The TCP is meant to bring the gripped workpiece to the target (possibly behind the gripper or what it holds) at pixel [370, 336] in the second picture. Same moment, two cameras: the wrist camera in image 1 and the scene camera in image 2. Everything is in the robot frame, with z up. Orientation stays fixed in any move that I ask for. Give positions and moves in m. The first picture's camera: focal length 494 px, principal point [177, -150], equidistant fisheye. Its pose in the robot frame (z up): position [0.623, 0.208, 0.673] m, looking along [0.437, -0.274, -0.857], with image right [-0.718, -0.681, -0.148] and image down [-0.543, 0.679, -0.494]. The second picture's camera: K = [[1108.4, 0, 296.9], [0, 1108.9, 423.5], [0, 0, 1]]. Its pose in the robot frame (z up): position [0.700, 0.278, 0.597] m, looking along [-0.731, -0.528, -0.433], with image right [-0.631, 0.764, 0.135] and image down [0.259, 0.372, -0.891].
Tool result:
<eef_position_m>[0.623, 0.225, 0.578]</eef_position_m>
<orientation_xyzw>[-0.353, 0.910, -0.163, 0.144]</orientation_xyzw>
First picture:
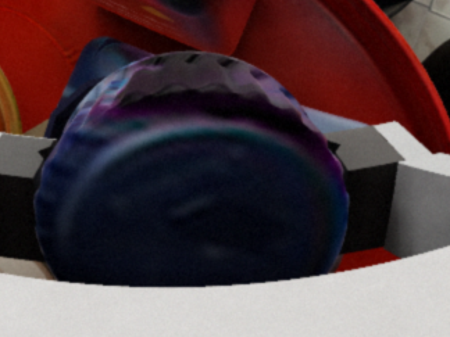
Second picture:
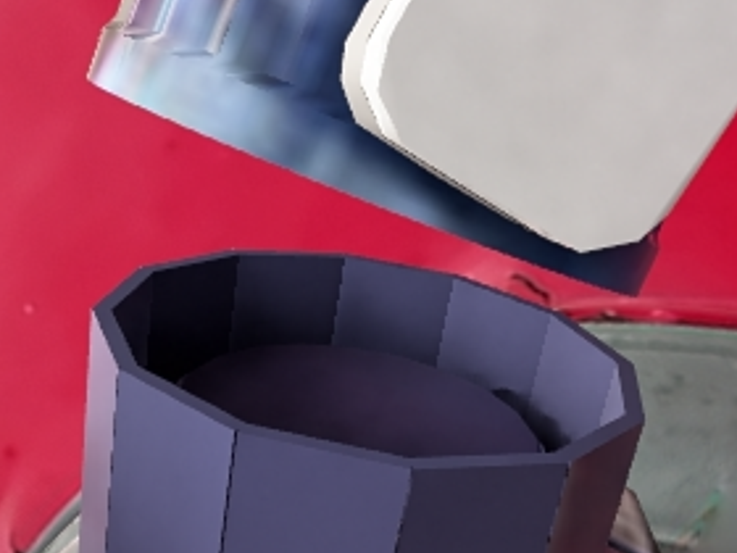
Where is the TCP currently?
[0.623, 0.225, 0.578]
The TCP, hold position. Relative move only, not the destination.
[0.000, 0.000, 0.000]
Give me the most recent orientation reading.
[-0.353, 0.910, -0.163, 0.144]
